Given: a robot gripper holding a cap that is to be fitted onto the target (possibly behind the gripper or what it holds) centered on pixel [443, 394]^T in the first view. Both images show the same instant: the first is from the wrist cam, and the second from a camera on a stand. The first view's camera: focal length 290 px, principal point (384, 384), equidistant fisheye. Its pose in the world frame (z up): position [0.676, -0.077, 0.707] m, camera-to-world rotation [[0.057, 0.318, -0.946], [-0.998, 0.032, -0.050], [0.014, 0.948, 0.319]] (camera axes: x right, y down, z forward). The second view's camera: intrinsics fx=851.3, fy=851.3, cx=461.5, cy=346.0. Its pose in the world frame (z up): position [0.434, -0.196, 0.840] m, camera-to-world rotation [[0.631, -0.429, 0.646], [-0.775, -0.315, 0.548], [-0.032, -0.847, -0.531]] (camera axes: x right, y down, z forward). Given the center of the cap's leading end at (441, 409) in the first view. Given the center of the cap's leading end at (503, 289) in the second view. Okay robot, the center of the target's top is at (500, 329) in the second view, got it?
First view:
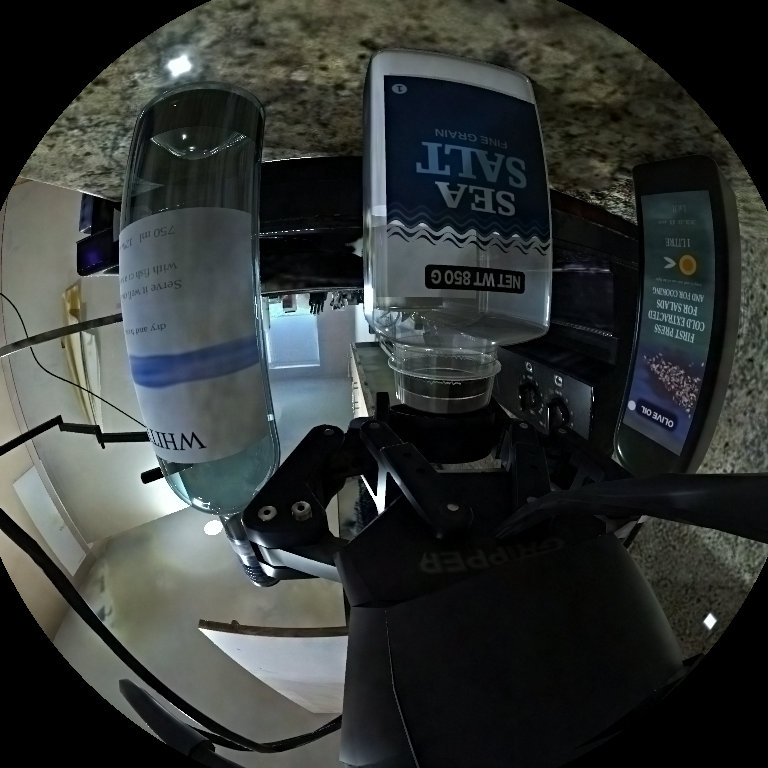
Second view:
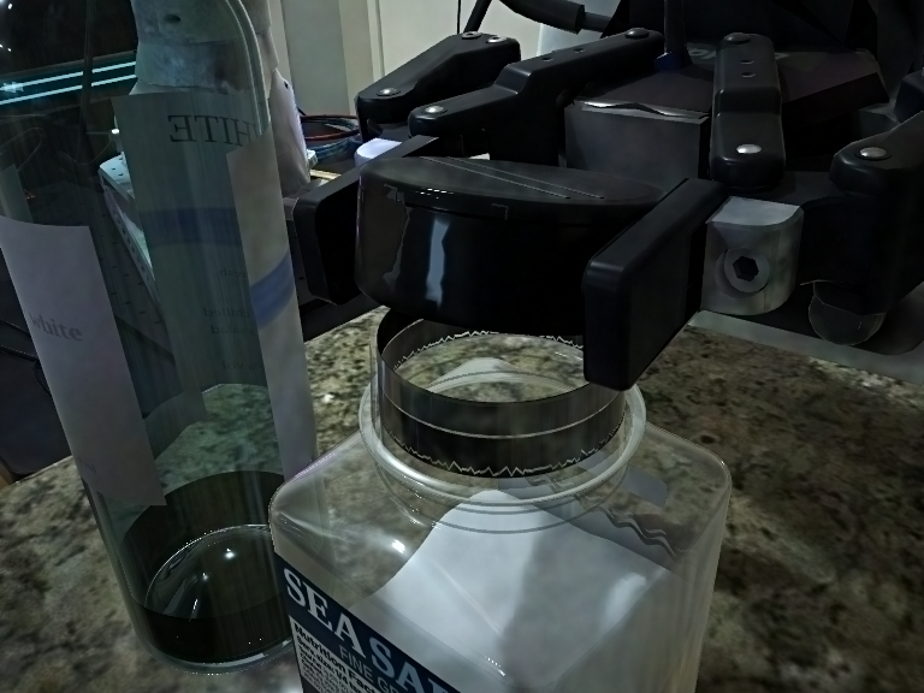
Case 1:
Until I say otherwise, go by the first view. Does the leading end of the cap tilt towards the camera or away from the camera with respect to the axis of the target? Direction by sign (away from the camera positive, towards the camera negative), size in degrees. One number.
15
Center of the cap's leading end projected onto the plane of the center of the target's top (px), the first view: (442, 396)
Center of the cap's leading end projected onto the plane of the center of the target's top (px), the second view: (503, 323)
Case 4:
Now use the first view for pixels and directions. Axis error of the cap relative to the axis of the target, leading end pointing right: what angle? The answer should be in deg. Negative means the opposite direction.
-1
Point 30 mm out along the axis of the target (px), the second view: (499, 175)
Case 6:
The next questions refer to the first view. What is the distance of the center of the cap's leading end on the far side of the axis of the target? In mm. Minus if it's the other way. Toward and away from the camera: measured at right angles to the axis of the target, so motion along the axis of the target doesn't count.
-2
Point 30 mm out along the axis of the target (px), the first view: (439, 445)
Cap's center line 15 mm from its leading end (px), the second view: (512, 208)
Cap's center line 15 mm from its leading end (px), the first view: (439, 437)
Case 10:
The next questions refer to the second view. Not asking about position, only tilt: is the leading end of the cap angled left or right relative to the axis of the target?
Left
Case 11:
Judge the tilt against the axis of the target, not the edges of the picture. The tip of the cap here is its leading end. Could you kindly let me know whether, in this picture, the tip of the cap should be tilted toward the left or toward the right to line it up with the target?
The tip should be tilted toward the right.
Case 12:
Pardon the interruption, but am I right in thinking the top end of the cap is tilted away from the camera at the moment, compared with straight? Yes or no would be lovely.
Yes
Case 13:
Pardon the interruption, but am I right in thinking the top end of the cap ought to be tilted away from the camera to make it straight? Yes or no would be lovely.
No
